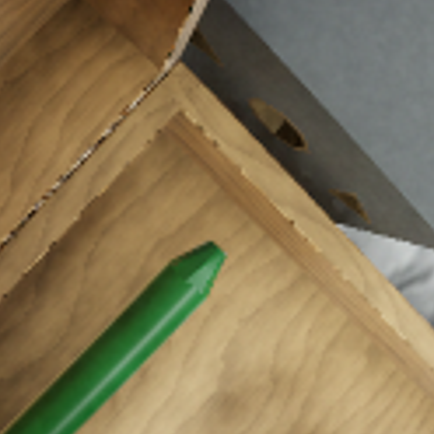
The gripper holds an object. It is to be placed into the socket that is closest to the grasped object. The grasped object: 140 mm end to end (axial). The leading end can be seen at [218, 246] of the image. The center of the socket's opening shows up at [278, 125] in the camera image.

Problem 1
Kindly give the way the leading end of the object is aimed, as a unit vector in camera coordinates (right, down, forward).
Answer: [0.69, -0.72, 0.11]
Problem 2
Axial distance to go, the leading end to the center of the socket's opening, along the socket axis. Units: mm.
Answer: 22.5 mm
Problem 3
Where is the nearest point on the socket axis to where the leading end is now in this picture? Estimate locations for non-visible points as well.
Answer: [193, 221]
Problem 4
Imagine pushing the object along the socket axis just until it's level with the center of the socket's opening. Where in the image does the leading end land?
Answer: [302, 151]
